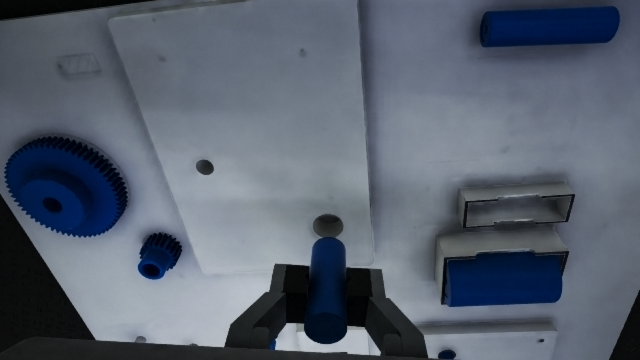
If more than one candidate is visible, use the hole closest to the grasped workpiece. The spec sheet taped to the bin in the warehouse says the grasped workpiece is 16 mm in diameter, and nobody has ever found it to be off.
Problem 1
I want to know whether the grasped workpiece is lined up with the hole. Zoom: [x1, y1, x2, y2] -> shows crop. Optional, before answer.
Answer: [160, 110, 410, 360]
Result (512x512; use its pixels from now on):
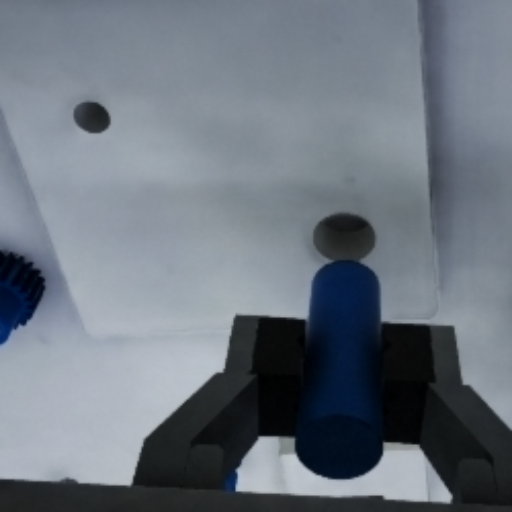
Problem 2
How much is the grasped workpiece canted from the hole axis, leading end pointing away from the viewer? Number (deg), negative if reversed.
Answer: 6.2
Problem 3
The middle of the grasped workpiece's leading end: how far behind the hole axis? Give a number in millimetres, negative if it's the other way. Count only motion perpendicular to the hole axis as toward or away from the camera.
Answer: -9.9
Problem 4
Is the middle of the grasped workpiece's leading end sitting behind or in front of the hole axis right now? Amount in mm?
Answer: in front, 9.9 mm
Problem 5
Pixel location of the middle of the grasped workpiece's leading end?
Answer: (345, 287)
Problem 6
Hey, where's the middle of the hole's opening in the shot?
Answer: (344, 238)
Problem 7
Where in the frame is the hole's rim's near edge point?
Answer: (345, 213)
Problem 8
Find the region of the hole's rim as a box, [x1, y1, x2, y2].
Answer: [312, 214, 375, 262]
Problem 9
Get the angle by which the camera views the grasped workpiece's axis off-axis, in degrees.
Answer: 36.3 degrees
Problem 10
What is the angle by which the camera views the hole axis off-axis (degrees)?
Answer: 39.1 degrees
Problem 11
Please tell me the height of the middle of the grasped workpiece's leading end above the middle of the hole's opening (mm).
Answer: 29.9 mm
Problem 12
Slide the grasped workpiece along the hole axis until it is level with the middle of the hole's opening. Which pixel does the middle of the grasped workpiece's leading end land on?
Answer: (349, 209)
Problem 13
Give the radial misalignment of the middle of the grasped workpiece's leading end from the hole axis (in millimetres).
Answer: 10.0 mm
